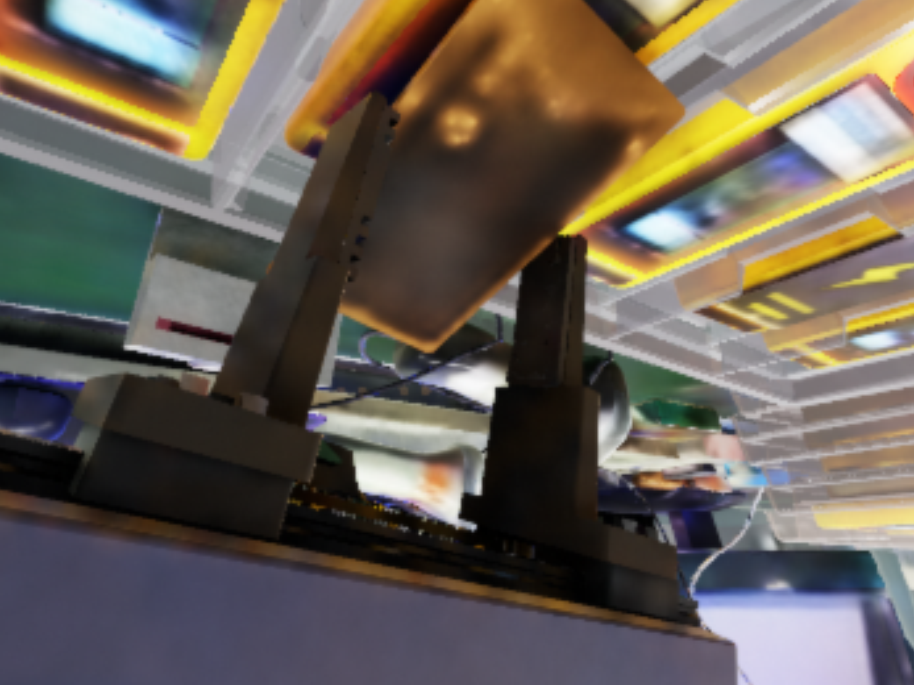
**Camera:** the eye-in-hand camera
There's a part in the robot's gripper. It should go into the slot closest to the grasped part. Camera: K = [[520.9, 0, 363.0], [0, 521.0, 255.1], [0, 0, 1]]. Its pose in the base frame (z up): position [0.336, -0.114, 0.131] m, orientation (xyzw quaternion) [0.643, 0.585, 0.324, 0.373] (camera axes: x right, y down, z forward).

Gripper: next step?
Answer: Tilt the part's rear end 29.9° down in the image and 21.3° toward the camera, pivoting on its leading end. Turn it 7.2° counterclockwise, as seen from its rear end. Move the part 0.6 mm down in the image and 0.5 mm toward the camera. Then slide it straight in.
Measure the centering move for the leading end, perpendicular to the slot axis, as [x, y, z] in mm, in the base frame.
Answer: [0.0, -0.3, 0.8]
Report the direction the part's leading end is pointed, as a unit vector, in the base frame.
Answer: [0.64, -0.66, 0.39]
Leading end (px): (353, 317)
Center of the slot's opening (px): (241, 342)
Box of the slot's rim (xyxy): [168, 321, 304, 361]
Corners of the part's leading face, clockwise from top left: (264, 273), (428, 349), (429, 354), (264, 278)
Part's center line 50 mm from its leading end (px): (483, 176)
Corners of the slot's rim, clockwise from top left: (171, 321), (304, 353), (303, 361), (168, 330)
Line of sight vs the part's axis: 59.7°
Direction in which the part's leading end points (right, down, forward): [-0.60, 0.69, 0.42]
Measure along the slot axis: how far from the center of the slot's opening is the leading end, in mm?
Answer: Hard to tell from this far: about 66 to 88 mm. A closer look would help.
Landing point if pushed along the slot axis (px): (242, 340)
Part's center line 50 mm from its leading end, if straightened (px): (494, 286)
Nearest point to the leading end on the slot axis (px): (352, 319)
